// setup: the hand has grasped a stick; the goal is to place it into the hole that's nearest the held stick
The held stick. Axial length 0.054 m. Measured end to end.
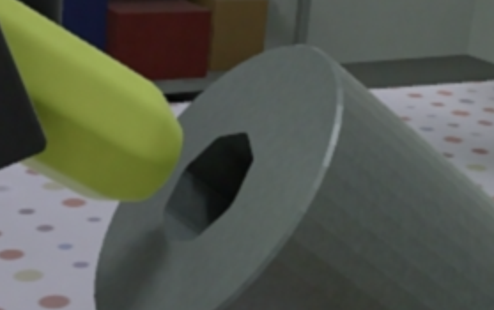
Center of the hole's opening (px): [206, 186]
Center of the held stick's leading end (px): [159, 163]
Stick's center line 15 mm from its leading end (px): [75, 116]
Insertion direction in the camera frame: [0.73, 0.56, 0.40]
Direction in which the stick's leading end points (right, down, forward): [0.77, 0.46, 0.44]
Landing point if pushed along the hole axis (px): [198, 192]
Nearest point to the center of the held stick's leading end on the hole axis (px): [167, 157]
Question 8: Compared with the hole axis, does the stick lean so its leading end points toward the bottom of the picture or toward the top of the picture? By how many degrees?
6° up
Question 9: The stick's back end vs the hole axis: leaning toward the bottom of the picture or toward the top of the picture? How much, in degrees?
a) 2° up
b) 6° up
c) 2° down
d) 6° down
d
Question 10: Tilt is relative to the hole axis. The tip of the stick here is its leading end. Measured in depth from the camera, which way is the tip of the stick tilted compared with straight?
Away from the camera
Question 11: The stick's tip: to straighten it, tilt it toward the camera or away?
Toward, by 3°.
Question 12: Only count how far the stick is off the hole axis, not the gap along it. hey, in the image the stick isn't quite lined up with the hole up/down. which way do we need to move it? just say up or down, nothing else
up
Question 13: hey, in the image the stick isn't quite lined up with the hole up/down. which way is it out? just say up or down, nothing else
down
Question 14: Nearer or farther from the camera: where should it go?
nearer
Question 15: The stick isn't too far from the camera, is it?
Yes, it is.
